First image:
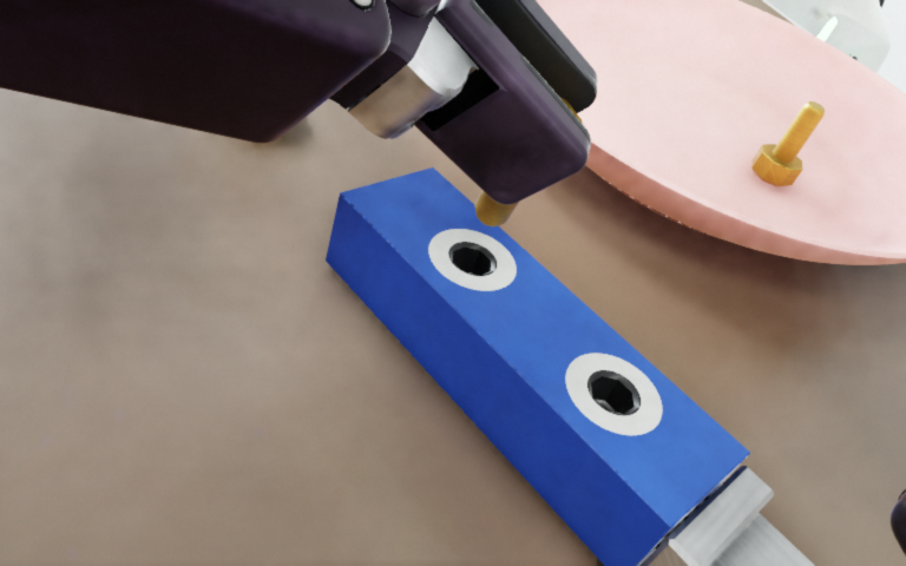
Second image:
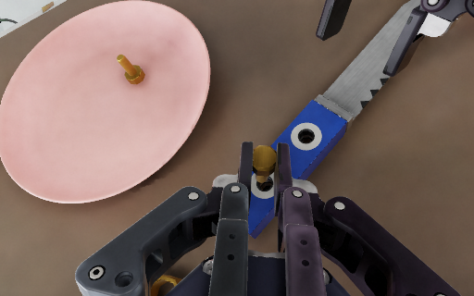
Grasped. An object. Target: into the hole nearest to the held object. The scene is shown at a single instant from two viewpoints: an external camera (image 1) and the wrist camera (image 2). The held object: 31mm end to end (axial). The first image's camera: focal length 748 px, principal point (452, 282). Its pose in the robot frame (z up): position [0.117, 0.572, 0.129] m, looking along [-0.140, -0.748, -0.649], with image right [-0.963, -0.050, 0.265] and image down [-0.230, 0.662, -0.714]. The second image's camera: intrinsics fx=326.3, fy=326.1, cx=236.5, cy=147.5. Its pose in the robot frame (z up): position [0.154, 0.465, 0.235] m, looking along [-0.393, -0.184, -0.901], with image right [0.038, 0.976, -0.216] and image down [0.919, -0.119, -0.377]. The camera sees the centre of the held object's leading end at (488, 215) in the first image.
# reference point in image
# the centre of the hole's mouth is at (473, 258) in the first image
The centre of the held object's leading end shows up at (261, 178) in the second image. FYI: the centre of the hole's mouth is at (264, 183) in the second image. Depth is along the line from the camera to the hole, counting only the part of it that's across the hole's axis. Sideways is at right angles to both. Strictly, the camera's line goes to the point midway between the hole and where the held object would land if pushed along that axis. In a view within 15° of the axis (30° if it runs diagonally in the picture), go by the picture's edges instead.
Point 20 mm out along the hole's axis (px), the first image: (499, 189)
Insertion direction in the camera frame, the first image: [-0.26, 0.71, 0.65]
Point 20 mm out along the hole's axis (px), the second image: (260, 174)
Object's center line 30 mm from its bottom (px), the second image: (264, 157)
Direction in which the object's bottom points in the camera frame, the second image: [0.02, 0.47, 0.88]
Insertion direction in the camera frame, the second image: [0.22, 0.38, 0.90]
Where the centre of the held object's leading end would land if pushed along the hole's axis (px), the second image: (264, 183)
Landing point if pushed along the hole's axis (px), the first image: (472, 257)

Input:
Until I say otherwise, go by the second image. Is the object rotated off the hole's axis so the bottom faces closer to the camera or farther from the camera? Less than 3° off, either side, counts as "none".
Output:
none

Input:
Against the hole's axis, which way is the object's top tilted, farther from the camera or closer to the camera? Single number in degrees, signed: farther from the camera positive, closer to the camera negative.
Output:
0
